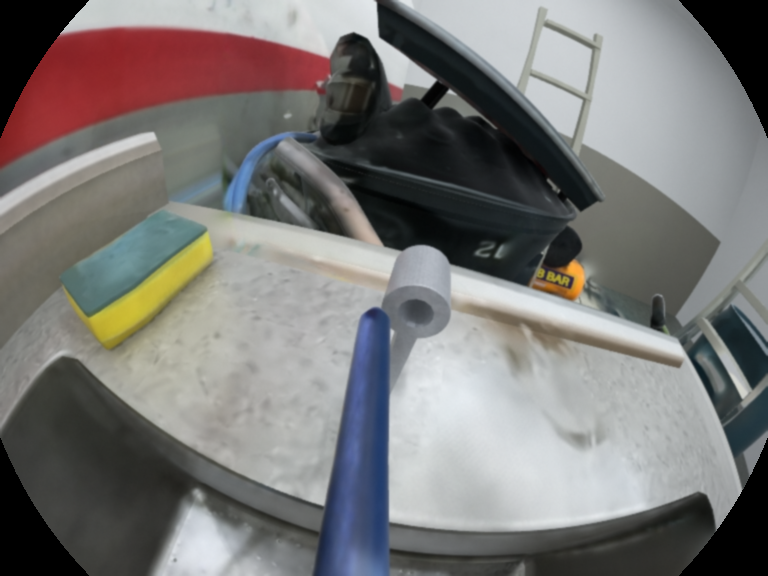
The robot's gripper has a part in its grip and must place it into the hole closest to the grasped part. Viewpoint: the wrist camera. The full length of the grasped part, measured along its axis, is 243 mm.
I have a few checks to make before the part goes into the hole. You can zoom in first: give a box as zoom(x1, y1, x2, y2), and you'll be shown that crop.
zoom(310, 270, 490, 450)
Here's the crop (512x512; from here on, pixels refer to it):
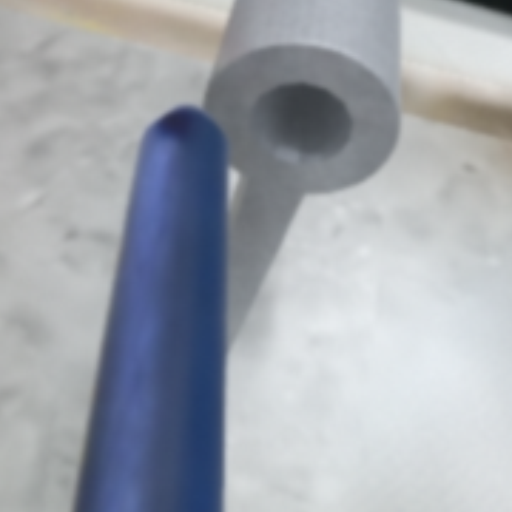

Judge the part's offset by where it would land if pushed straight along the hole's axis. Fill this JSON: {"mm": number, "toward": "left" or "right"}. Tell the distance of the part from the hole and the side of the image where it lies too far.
{"mm": 12.8, "toward": "left"}

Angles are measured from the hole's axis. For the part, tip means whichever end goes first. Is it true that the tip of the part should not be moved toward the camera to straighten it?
No

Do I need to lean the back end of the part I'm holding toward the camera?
No.

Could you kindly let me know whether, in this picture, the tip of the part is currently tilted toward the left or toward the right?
The tip is tilted toward the left.

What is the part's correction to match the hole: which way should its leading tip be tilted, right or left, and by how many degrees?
Right, 8 degrees

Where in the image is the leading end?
(187, 122)

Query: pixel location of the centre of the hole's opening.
(300, 125)

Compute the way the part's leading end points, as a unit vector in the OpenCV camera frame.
[0.04, -0.56, 0.83]

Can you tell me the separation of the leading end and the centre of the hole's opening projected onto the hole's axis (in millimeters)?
3.6 mm

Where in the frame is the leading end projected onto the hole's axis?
(297, 145)

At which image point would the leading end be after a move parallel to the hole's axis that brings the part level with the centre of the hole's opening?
(193, 102)

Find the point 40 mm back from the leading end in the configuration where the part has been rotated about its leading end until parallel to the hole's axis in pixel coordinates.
(85, 433)
